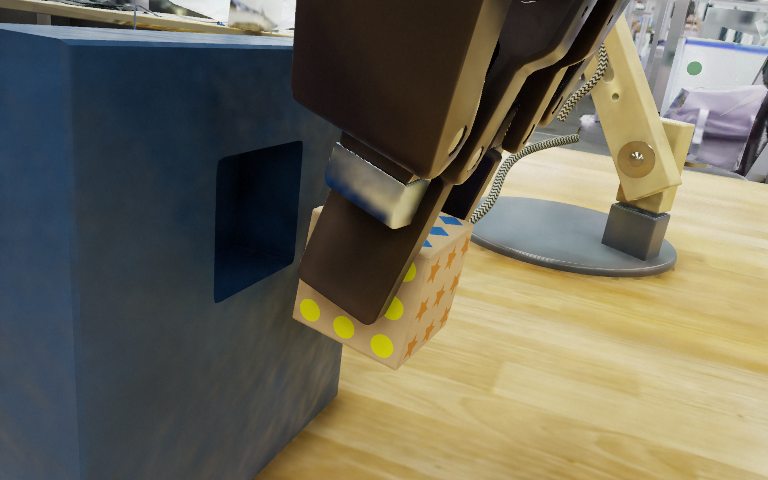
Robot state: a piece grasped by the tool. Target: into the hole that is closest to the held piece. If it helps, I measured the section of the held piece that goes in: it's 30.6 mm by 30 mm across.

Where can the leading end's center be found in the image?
(332, 247)
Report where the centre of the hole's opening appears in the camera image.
(260, 217)
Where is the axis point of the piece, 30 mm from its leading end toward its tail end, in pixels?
(436, 294)
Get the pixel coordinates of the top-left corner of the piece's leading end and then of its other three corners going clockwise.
(309, 206), (373, 183), (350, 280), (287, 317)
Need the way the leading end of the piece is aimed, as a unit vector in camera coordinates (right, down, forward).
[-0.85, -0.37, 0.36]
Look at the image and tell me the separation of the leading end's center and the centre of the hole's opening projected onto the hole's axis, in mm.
8.9 mm
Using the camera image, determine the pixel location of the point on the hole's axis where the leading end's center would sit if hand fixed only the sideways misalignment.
(294, 226)
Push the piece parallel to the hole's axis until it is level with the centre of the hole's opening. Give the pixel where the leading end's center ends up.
(301, 239)
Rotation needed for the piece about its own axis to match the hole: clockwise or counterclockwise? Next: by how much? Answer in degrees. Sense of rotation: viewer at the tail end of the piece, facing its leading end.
clockwise, 1°
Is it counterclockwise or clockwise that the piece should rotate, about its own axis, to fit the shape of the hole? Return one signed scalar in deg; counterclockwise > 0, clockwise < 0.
-1
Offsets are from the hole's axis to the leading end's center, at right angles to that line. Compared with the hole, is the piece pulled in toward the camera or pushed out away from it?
Pushed out
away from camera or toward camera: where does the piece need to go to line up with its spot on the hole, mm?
toward camera, 21.9 mm
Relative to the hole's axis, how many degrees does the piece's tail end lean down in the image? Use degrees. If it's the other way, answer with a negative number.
8
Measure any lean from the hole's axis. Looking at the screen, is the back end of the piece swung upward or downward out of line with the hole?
downward
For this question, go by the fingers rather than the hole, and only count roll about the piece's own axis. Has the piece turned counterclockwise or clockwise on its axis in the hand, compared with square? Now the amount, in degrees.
0°
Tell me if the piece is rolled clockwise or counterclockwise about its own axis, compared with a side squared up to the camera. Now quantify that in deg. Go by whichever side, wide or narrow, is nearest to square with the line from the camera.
counterclockwise, 27°
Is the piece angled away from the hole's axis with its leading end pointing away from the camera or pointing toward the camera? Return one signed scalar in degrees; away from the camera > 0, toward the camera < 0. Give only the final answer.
1
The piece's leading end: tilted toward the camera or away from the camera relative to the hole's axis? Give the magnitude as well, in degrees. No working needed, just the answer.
away, 1°
